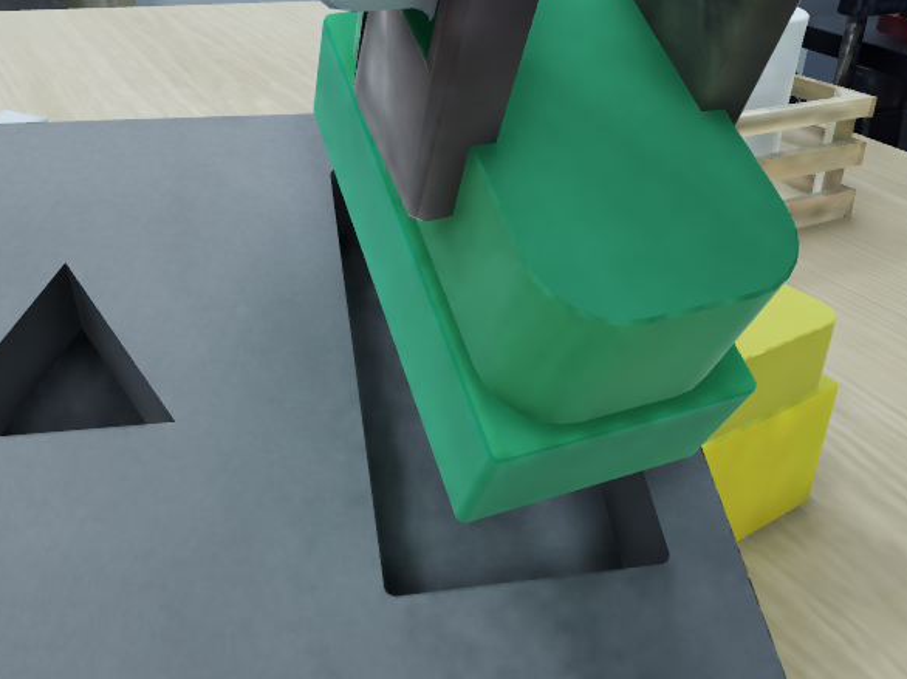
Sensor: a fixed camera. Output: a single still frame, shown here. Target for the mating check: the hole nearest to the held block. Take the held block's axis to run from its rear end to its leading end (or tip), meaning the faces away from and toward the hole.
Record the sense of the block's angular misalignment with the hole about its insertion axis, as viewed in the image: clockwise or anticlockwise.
anticlockwise
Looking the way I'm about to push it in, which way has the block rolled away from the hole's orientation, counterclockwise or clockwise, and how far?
Counterclockwise, 10°.
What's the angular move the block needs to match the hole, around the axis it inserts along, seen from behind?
10 degrees clockwise
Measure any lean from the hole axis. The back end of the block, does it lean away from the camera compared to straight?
No
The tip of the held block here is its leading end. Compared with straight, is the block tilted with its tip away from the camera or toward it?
It's tilted with its tip away from the camera.
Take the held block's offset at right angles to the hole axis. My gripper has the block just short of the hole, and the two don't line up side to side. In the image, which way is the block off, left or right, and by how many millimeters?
Left, 1.6 mm
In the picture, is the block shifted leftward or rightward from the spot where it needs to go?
It's shifted leftward.
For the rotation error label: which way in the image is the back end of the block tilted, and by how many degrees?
Right, 4°
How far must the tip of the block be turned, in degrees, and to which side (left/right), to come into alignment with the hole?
4 degrees, right
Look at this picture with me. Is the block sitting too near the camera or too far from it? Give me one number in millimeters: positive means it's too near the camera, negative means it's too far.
-3.3 mm
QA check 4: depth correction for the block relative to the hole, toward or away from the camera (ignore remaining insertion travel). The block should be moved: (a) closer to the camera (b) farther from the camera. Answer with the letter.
a
